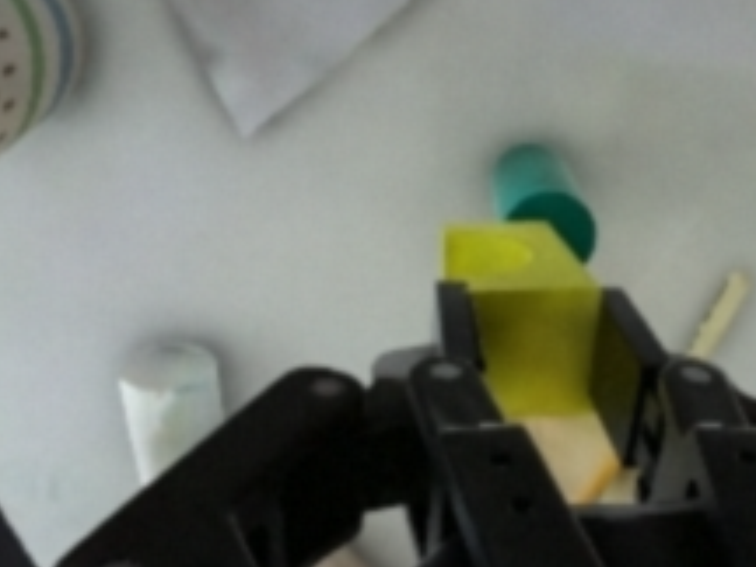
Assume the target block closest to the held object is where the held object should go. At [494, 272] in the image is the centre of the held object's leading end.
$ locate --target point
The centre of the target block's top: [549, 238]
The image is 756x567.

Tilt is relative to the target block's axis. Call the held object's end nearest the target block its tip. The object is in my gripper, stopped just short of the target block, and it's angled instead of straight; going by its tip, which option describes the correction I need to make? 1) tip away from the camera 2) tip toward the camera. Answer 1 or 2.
2

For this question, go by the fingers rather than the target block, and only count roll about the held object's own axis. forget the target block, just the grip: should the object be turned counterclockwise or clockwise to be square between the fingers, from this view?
clockwise

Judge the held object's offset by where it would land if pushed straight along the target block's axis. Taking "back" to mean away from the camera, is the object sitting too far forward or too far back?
too far back
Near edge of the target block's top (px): [538, 192]
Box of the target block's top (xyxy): [500, 191, 597, 283]
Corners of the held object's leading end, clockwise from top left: [441, 223], [547, 220], [544, 320], [443, 323]
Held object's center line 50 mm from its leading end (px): [522, 338]
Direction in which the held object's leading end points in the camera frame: [-0.01, -0.32, 0.95]
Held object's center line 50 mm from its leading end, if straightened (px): [507, 360]
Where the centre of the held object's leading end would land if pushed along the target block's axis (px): [492, 258]
